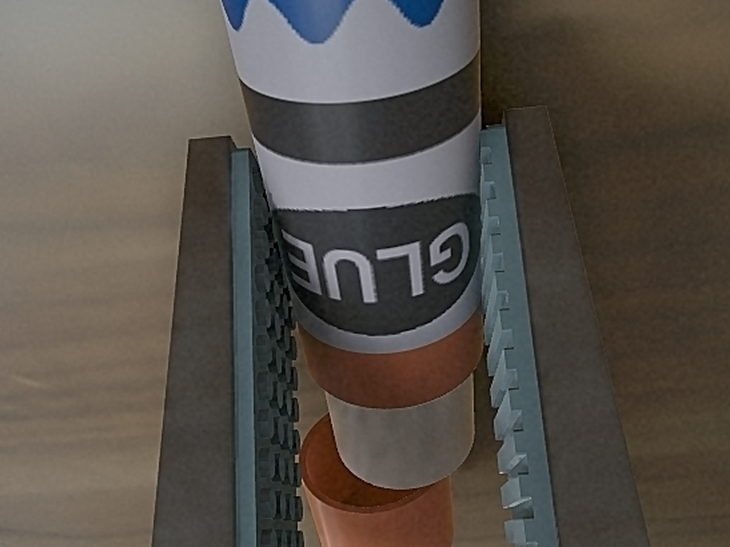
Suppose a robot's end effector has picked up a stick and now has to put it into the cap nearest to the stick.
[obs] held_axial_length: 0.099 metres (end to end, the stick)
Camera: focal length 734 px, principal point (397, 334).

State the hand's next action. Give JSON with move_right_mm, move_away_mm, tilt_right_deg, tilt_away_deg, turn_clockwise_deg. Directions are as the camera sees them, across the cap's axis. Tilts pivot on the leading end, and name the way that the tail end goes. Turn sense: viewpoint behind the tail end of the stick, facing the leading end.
{"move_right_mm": -5.8, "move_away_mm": 2.5, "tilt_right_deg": -1, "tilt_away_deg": 2, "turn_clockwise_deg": 0}
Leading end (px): (405, 432)
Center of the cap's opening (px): (373, 450)
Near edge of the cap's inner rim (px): (380, 505)
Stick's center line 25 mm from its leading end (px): (390, 318)
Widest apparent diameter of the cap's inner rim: 136 px
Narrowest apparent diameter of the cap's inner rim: 101 px
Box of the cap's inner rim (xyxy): [306, 402, 439, 505]
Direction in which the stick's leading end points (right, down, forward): [0.09, 0.74, 0.66]
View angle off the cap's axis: 41°
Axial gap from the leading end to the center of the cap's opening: 6 mm
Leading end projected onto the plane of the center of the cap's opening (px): (408, 455)
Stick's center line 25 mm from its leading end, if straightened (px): (388, 315)
